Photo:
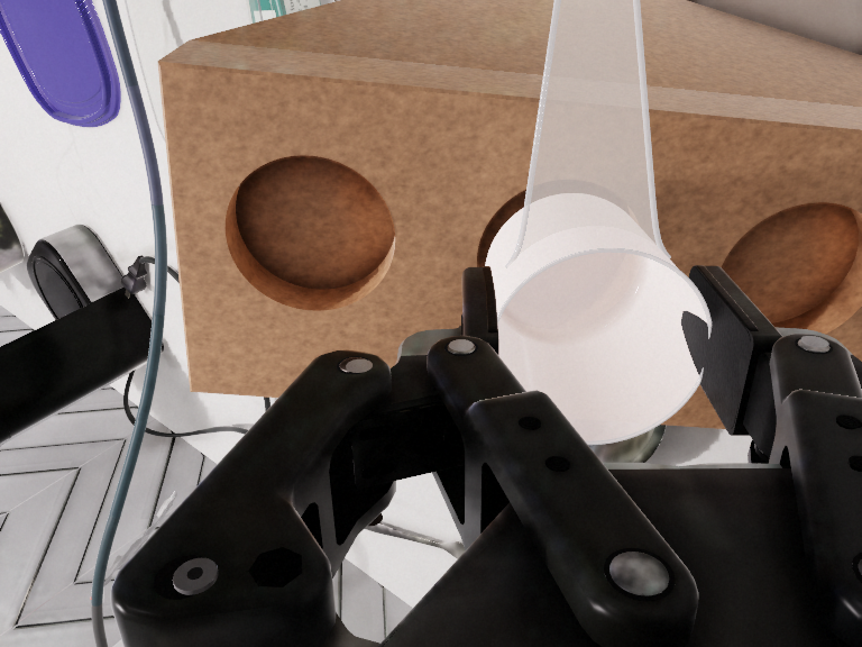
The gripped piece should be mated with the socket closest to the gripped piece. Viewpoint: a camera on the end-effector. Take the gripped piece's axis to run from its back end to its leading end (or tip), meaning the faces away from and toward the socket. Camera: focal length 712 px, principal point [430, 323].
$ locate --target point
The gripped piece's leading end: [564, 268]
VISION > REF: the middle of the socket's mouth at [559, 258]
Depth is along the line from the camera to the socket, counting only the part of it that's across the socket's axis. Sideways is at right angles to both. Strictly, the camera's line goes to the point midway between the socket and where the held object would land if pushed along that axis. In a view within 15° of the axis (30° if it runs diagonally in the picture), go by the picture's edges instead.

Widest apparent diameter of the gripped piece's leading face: 160 px
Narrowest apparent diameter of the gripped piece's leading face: 142 px
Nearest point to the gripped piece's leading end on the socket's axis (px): [563, 268]
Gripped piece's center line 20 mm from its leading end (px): [576, 299]

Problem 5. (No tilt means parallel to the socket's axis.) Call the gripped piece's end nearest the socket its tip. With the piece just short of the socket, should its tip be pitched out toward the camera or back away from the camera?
Out toward the camera

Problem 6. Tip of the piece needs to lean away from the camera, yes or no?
No
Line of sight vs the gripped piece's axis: 24 degrees
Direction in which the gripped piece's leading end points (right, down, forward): [0.01, -0.45, 0.89]
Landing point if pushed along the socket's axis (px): [560, 258]
